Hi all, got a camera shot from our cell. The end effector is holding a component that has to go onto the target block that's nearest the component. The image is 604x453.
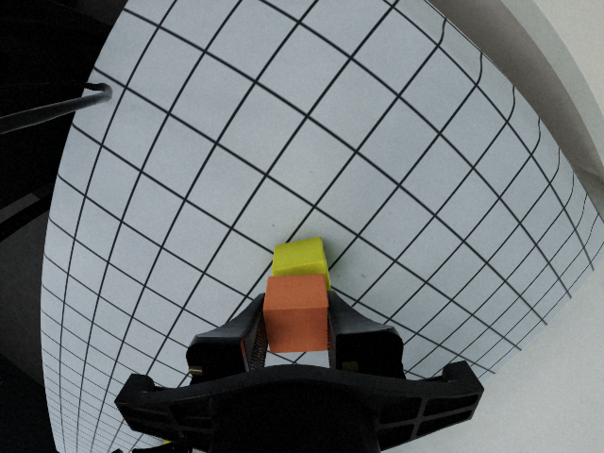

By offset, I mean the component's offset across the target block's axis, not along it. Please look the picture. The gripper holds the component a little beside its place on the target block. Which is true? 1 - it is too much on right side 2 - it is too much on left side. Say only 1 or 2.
2
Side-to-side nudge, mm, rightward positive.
3.9 mm
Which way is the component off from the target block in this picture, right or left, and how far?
Left, 3.9 mm
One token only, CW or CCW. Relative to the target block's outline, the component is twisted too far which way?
CW
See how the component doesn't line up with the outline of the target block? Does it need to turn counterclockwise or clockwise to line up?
counterclockwise
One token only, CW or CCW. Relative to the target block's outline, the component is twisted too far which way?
CW
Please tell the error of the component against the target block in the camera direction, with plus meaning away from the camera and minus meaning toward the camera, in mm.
+3.5 mm
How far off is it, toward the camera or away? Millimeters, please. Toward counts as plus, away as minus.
-3.5 mm
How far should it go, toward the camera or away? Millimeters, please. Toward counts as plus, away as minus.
+3.5 mm
